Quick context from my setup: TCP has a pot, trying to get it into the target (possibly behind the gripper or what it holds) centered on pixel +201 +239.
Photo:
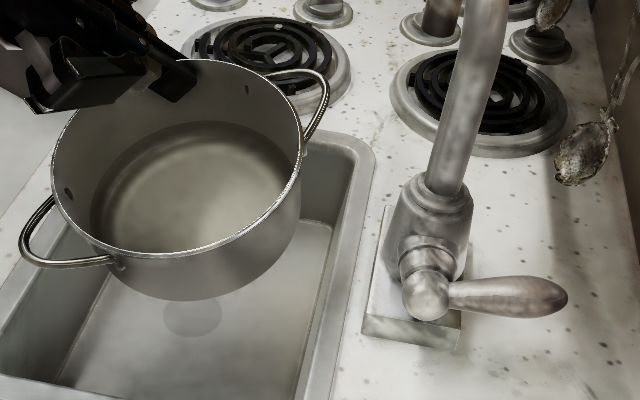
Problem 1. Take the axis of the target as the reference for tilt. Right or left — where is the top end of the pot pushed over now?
It is pushed over to the left.
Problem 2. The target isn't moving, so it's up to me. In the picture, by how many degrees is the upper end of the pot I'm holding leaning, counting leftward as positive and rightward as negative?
9.6°
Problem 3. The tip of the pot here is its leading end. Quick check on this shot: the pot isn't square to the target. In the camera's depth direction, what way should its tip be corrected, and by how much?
Toward the camera, 11.7°
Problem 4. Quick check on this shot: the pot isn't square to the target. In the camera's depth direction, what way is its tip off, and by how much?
Away from the camera, 11.7°
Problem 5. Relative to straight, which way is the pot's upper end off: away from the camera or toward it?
Its upper end is off toward the camera.
